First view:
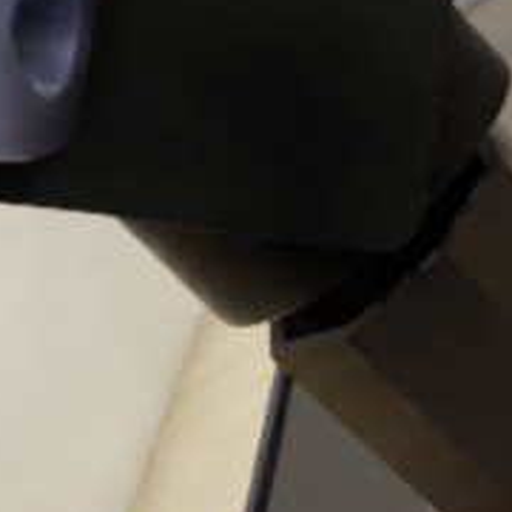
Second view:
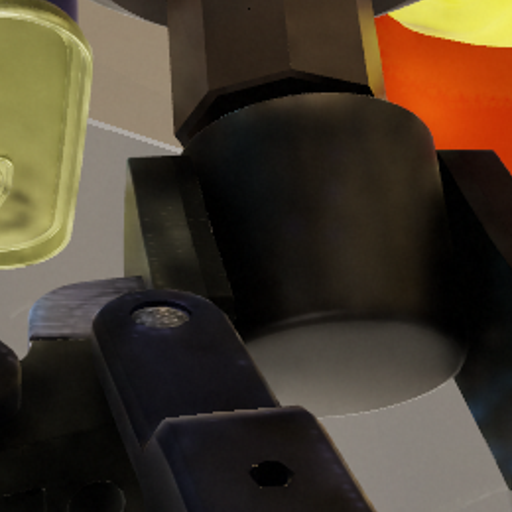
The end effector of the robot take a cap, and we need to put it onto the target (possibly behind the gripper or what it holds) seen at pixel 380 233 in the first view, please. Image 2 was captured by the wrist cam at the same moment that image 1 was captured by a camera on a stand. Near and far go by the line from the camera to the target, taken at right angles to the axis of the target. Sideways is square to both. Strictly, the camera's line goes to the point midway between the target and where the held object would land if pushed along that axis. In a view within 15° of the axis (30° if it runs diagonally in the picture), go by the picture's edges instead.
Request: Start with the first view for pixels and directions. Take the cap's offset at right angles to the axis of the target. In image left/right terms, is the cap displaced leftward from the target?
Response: No
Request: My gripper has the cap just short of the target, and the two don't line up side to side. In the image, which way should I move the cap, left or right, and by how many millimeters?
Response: Left, 1.6 mm
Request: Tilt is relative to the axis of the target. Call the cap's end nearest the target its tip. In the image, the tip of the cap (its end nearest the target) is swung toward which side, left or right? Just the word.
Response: left
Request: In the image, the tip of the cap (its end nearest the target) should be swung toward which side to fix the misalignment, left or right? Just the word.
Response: right
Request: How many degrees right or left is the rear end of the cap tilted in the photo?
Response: 2° right.
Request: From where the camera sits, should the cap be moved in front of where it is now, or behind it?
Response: in front
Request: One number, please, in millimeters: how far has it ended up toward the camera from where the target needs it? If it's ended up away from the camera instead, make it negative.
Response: -2.7 mm
